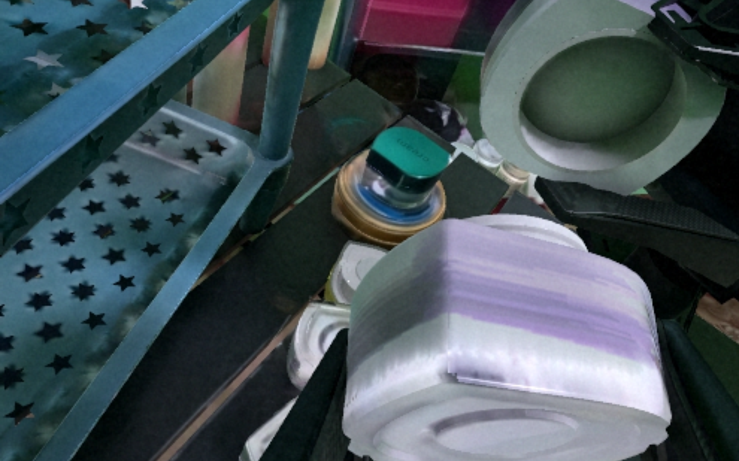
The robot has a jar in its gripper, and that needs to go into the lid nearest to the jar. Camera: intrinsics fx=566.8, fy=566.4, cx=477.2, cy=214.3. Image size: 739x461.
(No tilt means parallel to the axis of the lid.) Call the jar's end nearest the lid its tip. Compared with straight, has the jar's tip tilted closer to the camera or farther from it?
Closer to the camera.
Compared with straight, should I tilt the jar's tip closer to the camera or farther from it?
Farther from the camera.
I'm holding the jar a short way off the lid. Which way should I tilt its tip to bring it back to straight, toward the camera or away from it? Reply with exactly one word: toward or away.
away
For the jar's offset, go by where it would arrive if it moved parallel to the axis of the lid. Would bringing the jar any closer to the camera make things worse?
No
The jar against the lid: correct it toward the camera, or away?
toward the camera
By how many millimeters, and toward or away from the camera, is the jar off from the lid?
4.8 mm away from the camera.
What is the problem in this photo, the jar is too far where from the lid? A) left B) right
A
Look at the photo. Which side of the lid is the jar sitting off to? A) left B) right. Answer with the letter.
A
